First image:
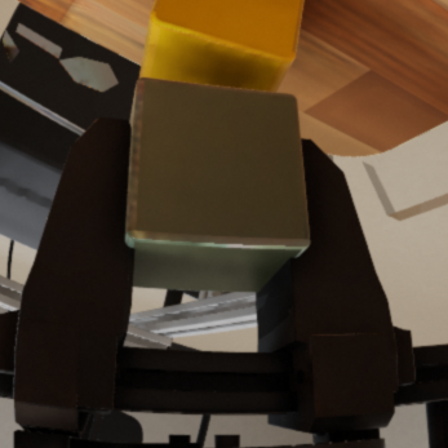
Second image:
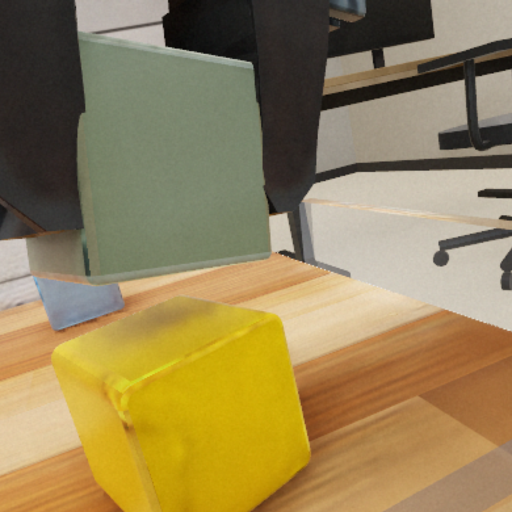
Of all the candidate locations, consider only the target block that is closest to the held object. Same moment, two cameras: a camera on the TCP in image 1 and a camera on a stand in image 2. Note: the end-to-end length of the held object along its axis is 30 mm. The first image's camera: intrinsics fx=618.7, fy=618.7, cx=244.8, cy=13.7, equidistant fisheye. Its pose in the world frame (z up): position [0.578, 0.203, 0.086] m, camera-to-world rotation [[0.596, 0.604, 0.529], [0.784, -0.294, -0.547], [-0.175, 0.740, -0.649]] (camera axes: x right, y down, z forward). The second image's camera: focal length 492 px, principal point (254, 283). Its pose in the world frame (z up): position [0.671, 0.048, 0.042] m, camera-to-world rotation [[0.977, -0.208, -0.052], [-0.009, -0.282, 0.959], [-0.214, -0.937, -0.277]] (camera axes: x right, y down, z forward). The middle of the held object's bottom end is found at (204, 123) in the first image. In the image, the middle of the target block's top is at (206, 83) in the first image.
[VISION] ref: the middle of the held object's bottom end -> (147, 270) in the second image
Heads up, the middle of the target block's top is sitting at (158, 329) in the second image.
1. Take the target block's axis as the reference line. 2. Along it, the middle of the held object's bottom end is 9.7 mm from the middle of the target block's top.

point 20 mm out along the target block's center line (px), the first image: (184, 168)
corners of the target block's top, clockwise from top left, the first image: (149, 21), (292, 63), (254, 134), (135, 100)
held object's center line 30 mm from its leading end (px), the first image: (205, 269)
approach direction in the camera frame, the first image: [0.17, -0.74, 0.65]
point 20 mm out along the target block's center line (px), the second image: (123, 210)
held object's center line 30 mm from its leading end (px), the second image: (128, 78)
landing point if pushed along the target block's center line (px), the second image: (163, 325)
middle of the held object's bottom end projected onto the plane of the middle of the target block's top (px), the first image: (214, 83)
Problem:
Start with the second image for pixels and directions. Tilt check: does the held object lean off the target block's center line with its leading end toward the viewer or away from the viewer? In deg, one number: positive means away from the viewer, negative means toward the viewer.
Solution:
-7
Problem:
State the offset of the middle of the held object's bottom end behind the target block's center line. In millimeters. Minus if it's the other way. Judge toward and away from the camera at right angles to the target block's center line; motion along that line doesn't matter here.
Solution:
1.3
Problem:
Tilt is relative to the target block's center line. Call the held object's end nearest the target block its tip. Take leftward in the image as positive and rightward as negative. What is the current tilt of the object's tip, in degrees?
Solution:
10°
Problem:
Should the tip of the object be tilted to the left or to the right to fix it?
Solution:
The tip should be tilted to the right.
